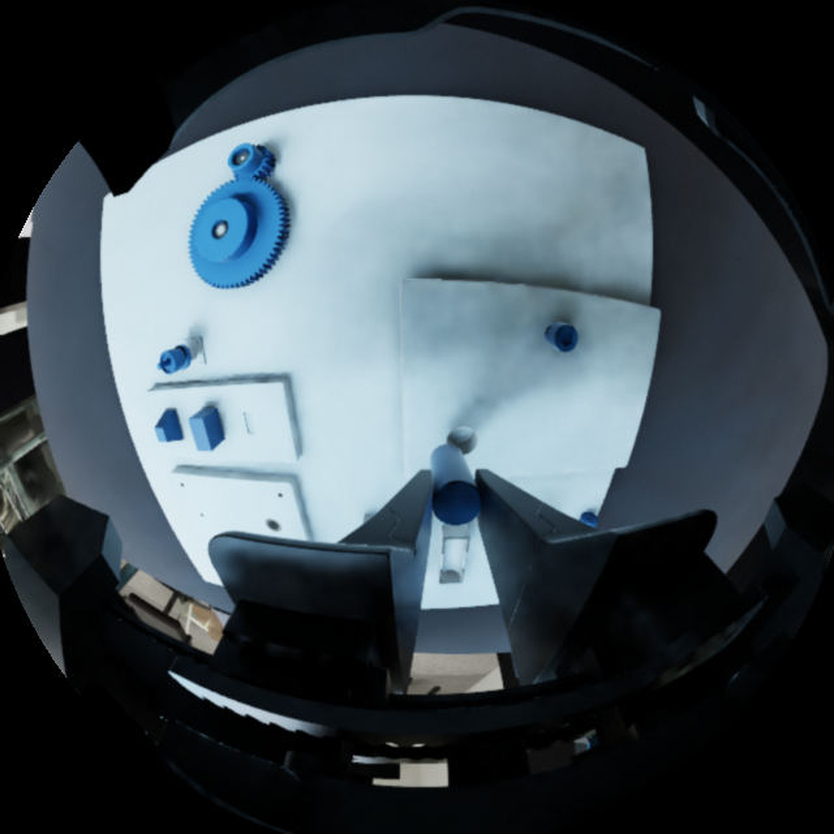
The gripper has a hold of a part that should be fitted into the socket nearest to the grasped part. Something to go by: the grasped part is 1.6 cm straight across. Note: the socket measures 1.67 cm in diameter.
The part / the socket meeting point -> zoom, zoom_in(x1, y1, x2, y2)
zoom_in(320, 380, 530, 590)
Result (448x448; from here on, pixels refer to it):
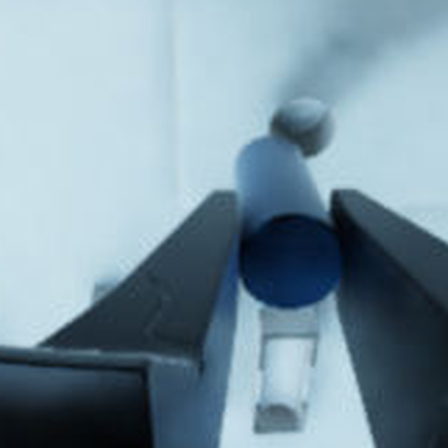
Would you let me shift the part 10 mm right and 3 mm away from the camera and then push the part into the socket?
No. Tilt the part's rear end 15 degrees away from the camera, pivoting on its leading end. Then make that move, and slide it straight in.
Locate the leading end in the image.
(269, 170)
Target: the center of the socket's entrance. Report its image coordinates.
(302, 129)
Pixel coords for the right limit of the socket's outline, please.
(335, 121)
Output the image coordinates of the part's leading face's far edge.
(278, 203)
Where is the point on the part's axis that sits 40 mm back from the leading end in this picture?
(286, 241)
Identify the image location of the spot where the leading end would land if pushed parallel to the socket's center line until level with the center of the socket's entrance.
(261, 129)
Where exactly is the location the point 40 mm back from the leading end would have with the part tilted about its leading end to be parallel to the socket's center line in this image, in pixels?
(292, 293)
